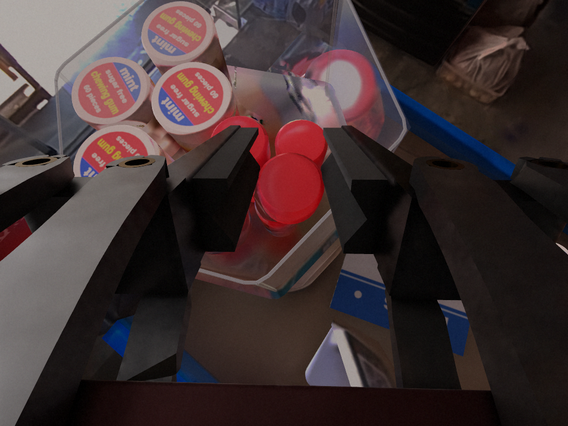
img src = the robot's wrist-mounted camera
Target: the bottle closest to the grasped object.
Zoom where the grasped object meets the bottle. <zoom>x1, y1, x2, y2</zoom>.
<zoom>210, 130, 330, 250</zoom>
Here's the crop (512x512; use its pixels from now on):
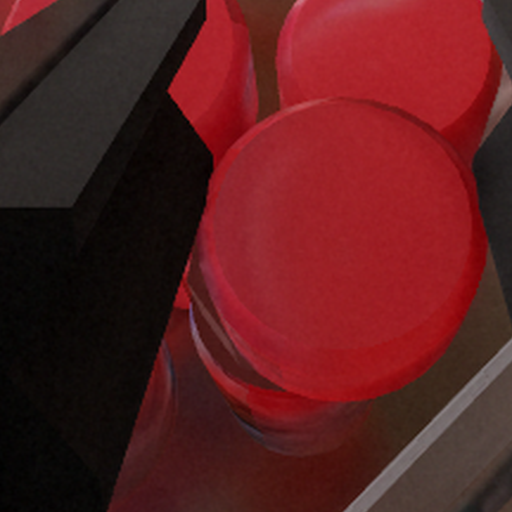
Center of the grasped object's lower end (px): (341,276)
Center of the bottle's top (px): (282,259)
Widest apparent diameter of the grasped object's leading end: 255 px
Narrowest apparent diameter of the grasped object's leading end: 244 px
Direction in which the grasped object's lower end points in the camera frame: [0.02, 0.20, 0.98]
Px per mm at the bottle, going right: 8.3
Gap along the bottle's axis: 8.6 mm
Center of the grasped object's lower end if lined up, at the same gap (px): (279,238)
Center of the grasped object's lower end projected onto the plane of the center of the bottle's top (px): (341,295)
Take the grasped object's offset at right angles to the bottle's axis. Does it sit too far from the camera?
No.
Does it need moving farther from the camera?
Yes.
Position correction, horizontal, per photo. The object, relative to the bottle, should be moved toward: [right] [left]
Left
